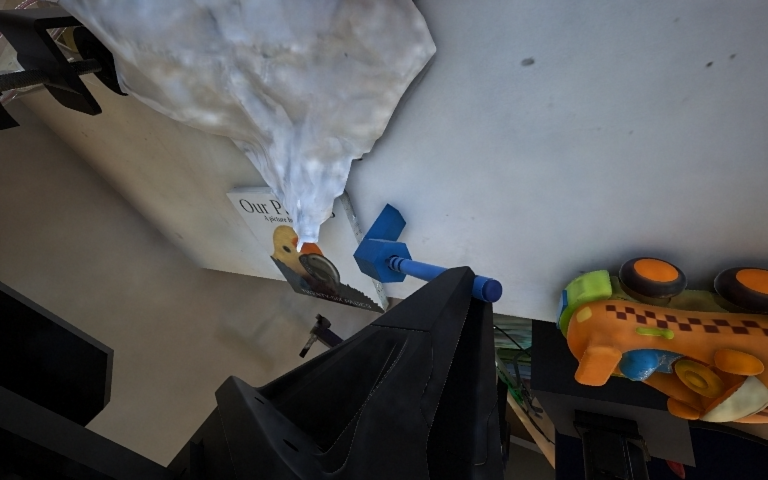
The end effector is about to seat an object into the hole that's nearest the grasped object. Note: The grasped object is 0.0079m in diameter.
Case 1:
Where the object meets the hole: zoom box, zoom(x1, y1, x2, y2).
zoom(350, 220, 450, 320)
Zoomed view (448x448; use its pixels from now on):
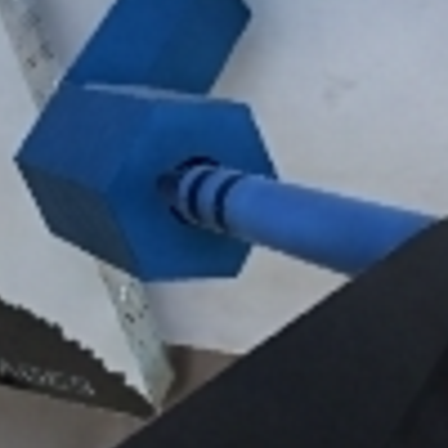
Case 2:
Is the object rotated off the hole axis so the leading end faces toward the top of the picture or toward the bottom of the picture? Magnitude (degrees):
1° down
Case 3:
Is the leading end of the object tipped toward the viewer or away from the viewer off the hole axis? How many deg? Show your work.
Leading end at (166, 183)
50 mm back along its center line: (368, 241)
If it were straight, that would be at (389, 256)
The difference has a component of 24.2 px toward the viewer
At about 7.93 px/mm, that's 24.2 / 7.93 = 3.1 mm
Its back end leans asin(3.1 / 50) = 4° that way, so its leading end points away from the viewer
So: 4° away
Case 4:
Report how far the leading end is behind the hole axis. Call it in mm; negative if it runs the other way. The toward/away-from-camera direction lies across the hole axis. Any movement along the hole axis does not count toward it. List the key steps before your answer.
Leading end at (166, 183), hole at (198, 191)
Gap along the axis ≈ 0.8 mm
Pushed straight in, it lands at (163, 183)
Its miss has a component of 35.9 px toward the viewer
Scale that way ≈ 6.18 px/mm
Offset = 35.9 / 6.18 = 5.8 mm
So: -5.8
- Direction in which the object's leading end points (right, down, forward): [-0.39, -0.04, 0.92]
